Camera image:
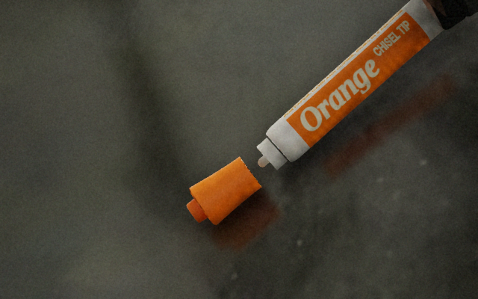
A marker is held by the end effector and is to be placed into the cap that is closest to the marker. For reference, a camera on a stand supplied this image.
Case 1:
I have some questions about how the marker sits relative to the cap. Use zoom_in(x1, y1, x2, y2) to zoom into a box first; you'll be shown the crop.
zoom_in(200, 80, 330, 210)
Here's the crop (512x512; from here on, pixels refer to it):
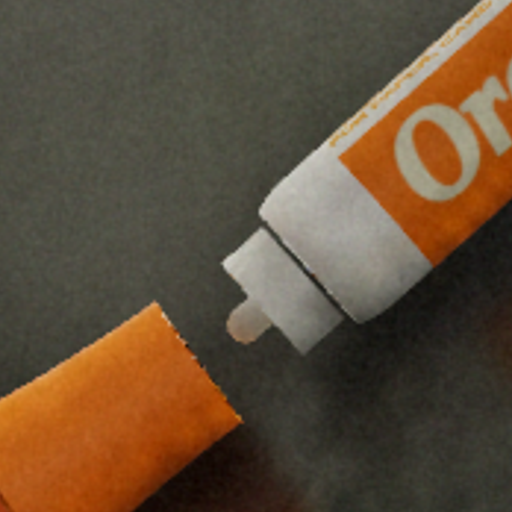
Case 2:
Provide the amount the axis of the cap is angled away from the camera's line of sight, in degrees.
89 deg
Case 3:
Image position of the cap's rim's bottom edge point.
(238, 416)
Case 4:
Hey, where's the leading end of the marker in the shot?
(232, 336)
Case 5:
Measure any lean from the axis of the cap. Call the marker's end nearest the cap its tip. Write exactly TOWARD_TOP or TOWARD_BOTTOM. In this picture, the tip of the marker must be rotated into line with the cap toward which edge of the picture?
TOWARD_TOP
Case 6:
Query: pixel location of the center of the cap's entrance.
(198, 362)
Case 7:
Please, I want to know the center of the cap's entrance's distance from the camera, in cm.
61.8 cm
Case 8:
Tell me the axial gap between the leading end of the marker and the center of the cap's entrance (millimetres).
4 mm
